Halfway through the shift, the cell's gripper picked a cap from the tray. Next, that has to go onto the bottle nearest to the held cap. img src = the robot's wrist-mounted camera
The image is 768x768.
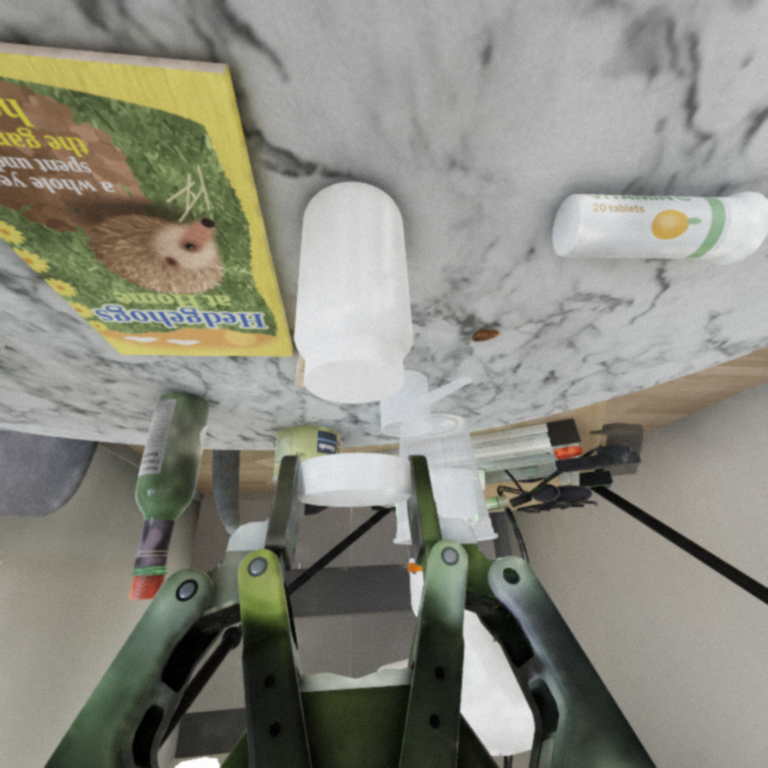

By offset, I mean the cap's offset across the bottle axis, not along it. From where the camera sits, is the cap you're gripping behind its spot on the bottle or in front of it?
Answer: Behind
